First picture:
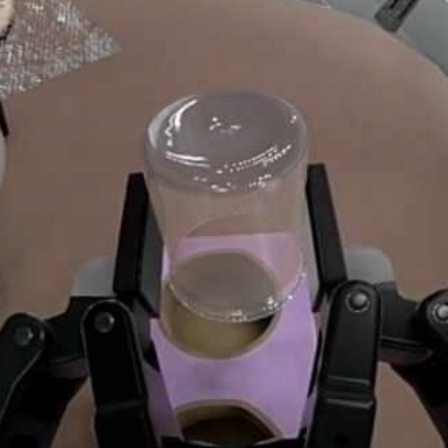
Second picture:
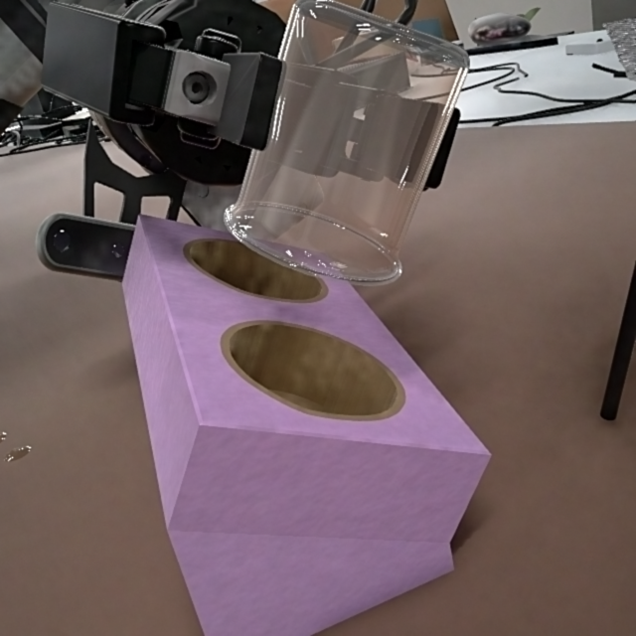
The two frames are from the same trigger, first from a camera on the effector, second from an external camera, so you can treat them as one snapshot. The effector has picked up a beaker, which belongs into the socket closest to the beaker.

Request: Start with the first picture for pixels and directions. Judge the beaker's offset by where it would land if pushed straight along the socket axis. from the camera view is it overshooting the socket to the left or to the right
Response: to the right
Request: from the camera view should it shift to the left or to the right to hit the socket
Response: to the left
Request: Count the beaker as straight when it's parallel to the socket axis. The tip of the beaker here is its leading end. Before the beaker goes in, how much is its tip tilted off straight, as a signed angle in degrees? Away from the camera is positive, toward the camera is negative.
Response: -2°
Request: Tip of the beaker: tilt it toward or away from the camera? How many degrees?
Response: Away, 2°
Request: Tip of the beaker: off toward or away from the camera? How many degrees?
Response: Toward, 2°
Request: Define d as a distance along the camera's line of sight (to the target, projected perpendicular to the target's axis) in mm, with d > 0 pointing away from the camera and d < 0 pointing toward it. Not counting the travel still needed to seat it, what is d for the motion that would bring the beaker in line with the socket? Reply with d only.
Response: 5
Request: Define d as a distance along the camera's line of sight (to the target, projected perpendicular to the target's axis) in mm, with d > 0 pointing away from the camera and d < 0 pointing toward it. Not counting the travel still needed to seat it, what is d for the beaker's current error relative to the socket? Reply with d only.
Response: -5
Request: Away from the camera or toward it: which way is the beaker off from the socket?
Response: toward
